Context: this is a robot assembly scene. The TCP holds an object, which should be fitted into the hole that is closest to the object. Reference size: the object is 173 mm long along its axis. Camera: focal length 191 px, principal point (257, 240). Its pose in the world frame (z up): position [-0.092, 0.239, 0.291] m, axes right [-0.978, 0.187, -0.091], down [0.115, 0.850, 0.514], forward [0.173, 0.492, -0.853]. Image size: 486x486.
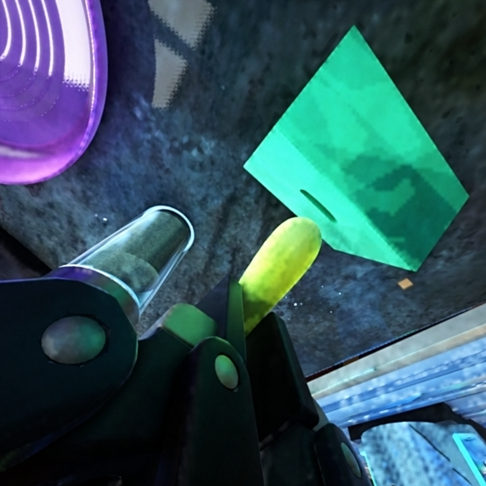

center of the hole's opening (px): (320, 206)
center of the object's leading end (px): (313, 222)
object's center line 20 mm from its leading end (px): (285, 260)
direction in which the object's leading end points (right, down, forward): [0.61, -0.78, 0.15]
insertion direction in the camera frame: [0.61, -0.79, 0.05]
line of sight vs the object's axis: 67°
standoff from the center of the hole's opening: 7.5 mm
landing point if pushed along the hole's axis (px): (323, 209)

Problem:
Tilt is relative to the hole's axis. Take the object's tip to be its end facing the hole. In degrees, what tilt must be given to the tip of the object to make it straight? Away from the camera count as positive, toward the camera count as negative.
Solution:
-6°

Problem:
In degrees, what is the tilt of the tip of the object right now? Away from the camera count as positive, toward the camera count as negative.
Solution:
+6°

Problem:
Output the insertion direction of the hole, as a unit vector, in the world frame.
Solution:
[-0.68, -0.54, -0.50]

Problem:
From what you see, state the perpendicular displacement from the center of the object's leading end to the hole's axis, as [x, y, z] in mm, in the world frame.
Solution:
[1.2, -0.9, -0.7]
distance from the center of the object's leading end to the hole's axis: 1.7 mm
